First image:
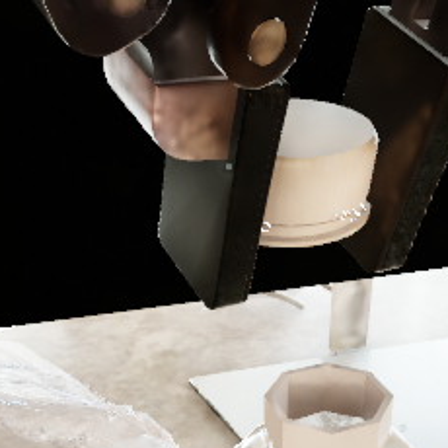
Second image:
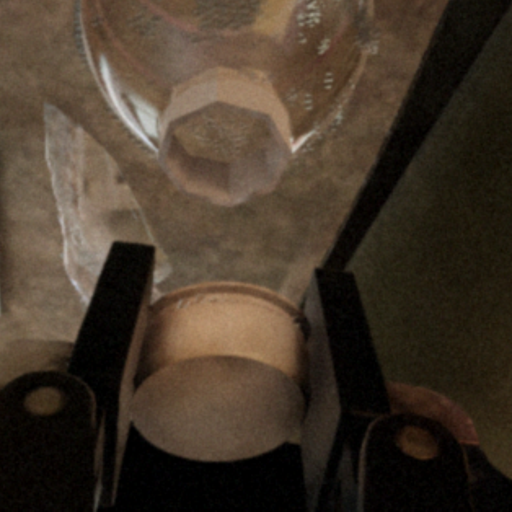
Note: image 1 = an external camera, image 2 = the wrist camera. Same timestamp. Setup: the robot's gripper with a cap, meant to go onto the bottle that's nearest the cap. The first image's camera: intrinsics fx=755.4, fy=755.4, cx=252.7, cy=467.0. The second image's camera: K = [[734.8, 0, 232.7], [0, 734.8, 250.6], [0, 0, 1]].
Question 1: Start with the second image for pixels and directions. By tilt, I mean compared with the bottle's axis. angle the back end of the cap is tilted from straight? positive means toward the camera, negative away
+5°
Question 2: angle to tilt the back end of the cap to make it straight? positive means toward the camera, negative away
-5°
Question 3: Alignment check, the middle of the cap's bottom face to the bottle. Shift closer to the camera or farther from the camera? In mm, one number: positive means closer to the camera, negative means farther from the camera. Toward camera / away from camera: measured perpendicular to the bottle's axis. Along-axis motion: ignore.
14
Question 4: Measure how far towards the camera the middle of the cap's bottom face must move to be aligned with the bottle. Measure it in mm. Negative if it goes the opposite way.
14
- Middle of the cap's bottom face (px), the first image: (283,208)
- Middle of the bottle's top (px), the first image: (328,395)
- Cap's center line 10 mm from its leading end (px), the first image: (286,150)
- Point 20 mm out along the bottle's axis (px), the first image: (333,299)
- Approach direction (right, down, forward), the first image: [0.02, 0.78, 0.62]
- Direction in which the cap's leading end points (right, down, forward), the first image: [-0.02, 0.73, 0.69]
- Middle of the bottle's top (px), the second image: (223,157)
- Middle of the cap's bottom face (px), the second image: (222,345)
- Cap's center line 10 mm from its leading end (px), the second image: (222,393)
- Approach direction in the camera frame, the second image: [0.00, -0.72, 0.69]
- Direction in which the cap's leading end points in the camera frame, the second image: [-0.02, -0.65, 0.76]
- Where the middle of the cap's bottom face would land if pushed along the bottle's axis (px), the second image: (223,211)
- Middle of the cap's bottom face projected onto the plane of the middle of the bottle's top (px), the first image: (283,367)
